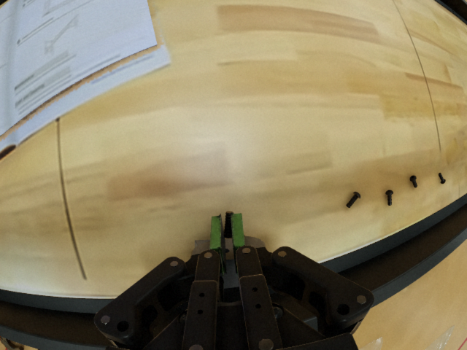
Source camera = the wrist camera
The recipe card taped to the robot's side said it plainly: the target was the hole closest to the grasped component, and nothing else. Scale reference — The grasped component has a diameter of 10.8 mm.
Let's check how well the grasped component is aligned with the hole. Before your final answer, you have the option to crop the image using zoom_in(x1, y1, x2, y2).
zoom_in(180, 170, 280, 270)
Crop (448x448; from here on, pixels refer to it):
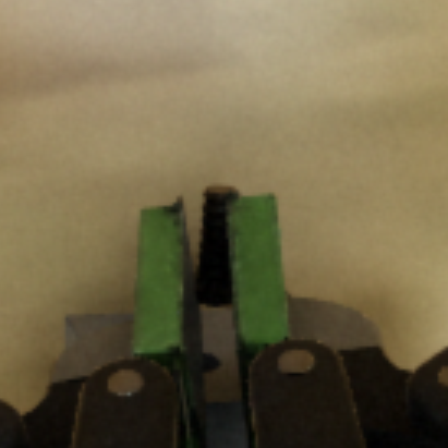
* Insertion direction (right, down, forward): [-0.05, 1.00, 0.00]
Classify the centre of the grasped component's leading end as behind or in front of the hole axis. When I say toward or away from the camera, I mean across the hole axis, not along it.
In front
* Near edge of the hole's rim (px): [184, 374]
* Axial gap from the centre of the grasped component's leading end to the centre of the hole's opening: 13.6 mm
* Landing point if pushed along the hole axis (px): [209, 377]
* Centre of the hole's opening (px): [185, 361]
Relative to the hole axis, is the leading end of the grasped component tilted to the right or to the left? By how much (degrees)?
2° left
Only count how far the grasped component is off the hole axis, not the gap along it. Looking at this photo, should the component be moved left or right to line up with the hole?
It should be moved left.
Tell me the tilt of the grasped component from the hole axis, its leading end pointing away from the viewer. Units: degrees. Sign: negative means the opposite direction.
+7
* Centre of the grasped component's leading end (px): [212, 300]
